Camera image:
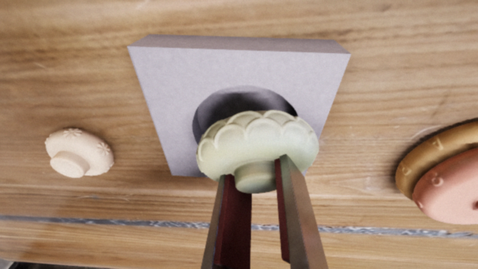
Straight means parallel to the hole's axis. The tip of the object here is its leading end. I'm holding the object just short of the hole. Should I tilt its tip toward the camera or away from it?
Away from the camera.

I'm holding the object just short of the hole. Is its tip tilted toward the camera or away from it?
Toward the camera.

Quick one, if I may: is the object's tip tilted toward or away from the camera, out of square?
Toward

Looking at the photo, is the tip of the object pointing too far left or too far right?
It's pointing too far left.

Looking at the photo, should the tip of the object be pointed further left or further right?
It should be pointed further right.

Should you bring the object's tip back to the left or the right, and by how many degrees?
The right, 8°

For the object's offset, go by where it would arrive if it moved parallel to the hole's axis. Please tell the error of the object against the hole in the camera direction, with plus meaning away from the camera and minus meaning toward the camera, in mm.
-2 mm

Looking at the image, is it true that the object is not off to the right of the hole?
No

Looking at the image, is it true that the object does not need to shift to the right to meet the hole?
Yes
